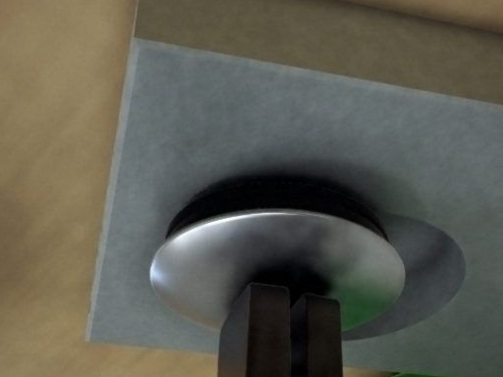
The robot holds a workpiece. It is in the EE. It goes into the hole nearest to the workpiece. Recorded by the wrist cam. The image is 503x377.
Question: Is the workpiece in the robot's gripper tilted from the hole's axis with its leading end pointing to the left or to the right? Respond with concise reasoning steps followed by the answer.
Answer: Leading end at [276, 248]
10 mm back along its center line: [275, 291]
If it were straight, that would be at [278, 289]
The difference has a component of 3.2 px to the left
At about 5.04 px/mm, that's 3.2 / 5.04 = 0.6 mm
Its tail end leans asin(0.6 / 10) = 3° that way, so its leading end points to the right
So: Right
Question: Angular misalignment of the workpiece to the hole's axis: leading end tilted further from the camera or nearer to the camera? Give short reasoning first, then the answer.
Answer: If it were straight, the workpiece would be seen about 55° from end-on
It's seen about 58° from end-on
Its tail end leans 58 - 55 = 3° further from the camera, so its leading end points nearer to the camera
So: Nearer
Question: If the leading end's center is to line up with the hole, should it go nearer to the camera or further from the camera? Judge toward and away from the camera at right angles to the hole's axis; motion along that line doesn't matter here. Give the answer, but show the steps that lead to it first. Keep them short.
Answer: Leading end at [276, 248], hole at [345, 284]
Gap along the axis ≈ 3.0 mm
Pushed straight in, it lands at [275, 236]
Its miss has a component of 53.9 px nearer to the camera
Scale that way ≈ 2.56 px/mm
Offset = 53.9 / 2.56 = 21.1 mm
So: Further
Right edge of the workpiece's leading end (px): [389, 244]
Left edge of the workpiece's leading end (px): [167, 252]
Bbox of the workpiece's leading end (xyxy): [165, 180, 388, 300]
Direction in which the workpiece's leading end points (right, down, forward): [0.04, -0.81, 0.58]
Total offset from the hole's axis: 25.3 mm
